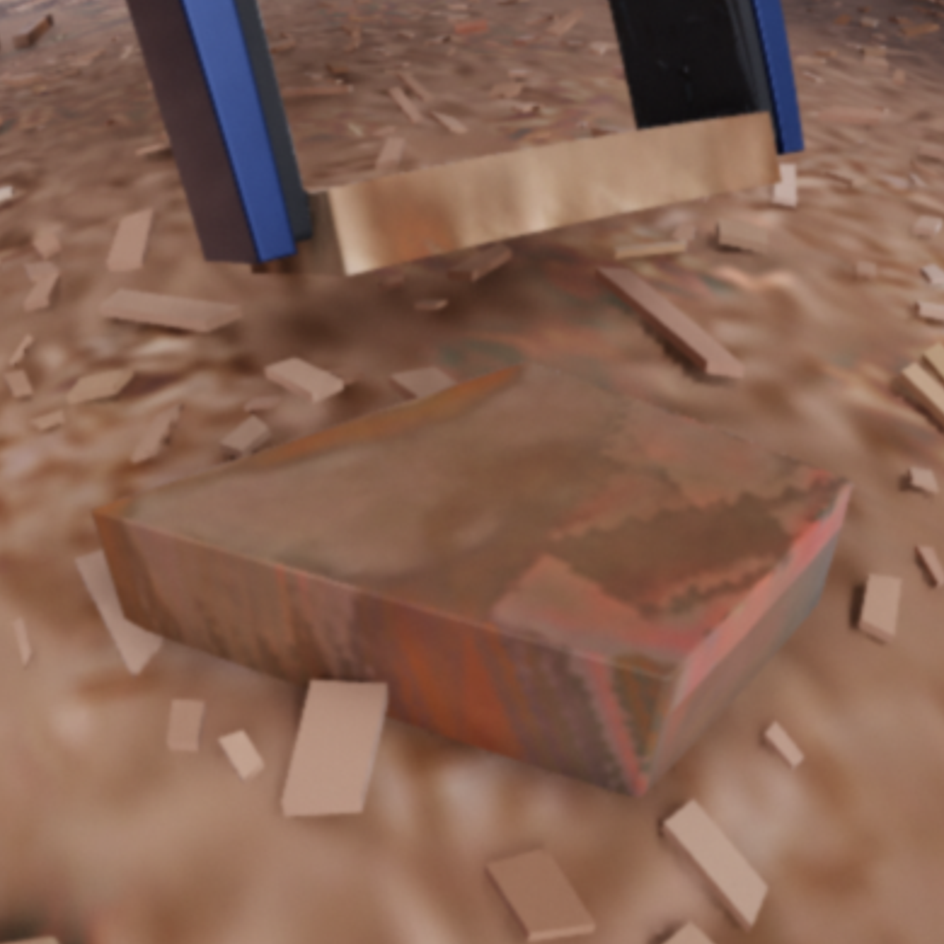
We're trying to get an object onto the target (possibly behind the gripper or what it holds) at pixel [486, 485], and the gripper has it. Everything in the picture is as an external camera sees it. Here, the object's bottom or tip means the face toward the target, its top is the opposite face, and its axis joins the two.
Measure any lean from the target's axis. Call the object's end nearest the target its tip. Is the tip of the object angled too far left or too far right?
Too far right
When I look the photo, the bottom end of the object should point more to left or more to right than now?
left
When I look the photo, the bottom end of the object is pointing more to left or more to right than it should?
right
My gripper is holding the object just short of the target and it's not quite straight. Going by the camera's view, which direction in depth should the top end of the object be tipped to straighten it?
Toward the camera
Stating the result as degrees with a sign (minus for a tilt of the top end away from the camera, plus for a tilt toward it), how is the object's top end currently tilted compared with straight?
-19°
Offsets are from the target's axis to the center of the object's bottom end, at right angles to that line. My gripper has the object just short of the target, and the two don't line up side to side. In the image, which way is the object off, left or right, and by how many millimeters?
Right, 3.1 mm
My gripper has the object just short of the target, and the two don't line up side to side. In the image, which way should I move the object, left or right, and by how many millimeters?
Left, 3.1 mm
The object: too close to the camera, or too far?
Too far
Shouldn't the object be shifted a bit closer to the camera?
Yes
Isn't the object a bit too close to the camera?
No
